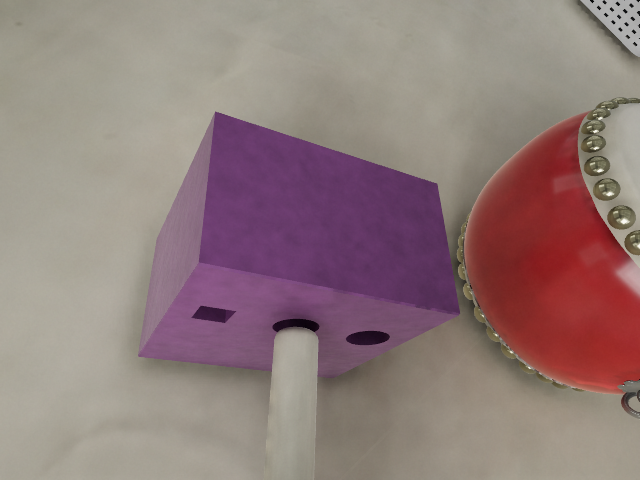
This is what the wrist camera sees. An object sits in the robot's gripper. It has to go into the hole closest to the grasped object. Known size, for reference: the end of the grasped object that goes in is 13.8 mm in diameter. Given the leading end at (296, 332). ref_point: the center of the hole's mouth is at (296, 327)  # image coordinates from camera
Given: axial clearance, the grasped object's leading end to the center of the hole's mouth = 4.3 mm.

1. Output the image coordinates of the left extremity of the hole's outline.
(272, 327)

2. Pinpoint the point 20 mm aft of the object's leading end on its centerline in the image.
(293, 396)

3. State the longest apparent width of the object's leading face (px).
41

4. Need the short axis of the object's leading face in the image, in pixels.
14

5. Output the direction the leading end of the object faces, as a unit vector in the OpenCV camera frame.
[0.03, -0.86, 0.51]

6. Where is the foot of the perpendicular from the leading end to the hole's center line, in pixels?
(296, 339)

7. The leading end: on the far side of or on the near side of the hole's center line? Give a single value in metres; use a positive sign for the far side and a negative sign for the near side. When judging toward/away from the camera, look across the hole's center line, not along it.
-0.0076

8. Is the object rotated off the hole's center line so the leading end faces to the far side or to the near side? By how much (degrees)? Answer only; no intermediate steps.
0.7 deg to the far side
